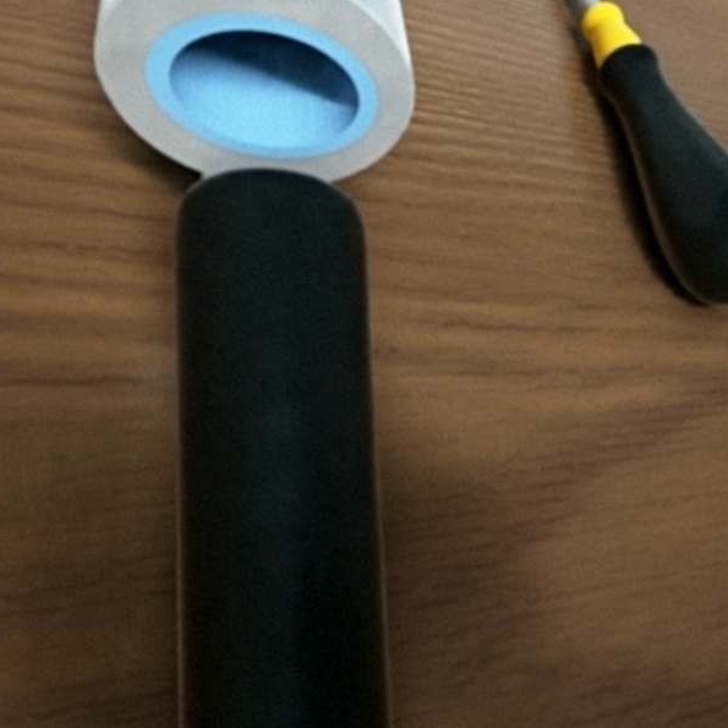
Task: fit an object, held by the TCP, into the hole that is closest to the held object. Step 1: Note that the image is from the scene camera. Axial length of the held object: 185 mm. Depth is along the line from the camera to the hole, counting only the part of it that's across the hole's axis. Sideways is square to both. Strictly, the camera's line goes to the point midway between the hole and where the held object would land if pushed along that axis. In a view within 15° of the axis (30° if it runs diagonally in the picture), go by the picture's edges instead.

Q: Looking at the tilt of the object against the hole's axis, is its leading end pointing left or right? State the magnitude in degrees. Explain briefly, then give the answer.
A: Leading end at [274, 196]
50 mm back along its center line: [288, 664]
If it were straight, that would be at [293, 658]
The difference has a component of 5.8 px left
At about 13.38 px/mm, that's 5.8 / 13.38 = 0.4 mm
Its back end leans asin(0.4 / 50) = 0° that way
Answer: 0°

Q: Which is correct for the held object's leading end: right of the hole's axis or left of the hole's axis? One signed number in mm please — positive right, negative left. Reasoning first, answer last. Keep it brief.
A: Leading end at [274, 196], hole at [270, 94]
Gap along the axis ≈ 16.1 mm
Pushed straight in, it lands at [271, 100]
Its miss has a component of 0.5 px right
Scale that way ≈ 8.83 px/mm
Offset = 0.5 / 8.83 = 0.1 mm
Answer: +0.1

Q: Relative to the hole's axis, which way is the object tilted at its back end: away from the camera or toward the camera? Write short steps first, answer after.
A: If it were straight, the object would be seen about 49° from end-on
It's seen about 54° from end-on
Its back end leans 54 - 49 = 5° away from the camera, so its leading end points toward the camera
Answer: away

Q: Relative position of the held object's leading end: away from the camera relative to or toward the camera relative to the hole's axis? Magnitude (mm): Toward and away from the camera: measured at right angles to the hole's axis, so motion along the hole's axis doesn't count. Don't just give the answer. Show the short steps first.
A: Leading end at [274, 196], hole at [270, 94]
Gap along the axis ≈ 16.1 mm
Pushed straight in, it lands at [271, 100]
Its miss has a component of 6.7 px away from the camera
Scale that way ≈ 6.1 px/mm
Offset = 6.7 / 6.1 = 1.1 mm
Answer: 1.1 mm away
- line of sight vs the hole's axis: 42°
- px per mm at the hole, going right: 8.9
